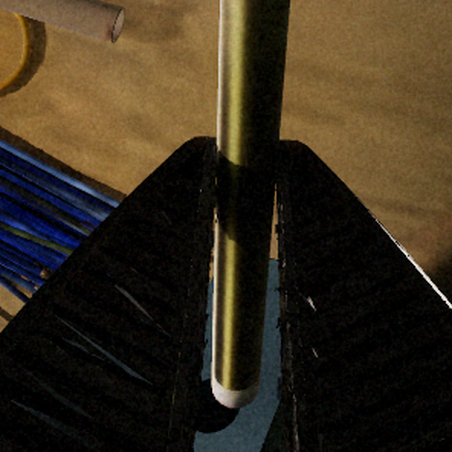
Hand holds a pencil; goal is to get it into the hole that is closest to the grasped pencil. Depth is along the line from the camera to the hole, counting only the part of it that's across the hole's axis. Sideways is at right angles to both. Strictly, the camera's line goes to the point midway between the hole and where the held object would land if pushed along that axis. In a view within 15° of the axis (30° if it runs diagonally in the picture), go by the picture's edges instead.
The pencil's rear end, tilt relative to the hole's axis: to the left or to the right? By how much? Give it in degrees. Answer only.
Right, 11.9 degrees
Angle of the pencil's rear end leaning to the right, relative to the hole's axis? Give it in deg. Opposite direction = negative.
11.9
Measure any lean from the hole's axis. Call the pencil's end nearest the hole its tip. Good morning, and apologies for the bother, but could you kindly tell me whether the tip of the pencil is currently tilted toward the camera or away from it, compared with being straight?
Away
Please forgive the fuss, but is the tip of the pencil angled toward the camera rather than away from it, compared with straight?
No
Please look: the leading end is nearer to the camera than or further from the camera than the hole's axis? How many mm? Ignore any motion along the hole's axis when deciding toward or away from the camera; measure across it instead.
Nearer, 2.1 mm
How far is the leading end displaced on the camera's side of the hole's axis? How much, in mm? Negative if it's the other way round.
2.1
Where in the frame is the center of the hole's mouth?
(212, 404)
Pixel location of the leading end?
(235, 387)
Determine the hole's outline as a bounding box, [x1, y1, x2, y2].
[184, 377, 240, 433]
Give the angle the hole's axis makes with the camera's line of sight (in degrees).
33.1 degrees
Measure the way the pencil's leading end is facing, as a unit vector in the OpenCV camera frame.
[-0.04, 0.77, 0.64]
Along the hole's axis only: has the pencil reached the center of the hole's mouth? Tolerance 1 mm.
No
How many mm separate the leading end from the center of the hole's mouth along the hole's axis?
4.9 mm
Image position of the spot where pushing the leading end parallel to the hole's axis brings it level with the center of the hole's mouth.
(241, 402)
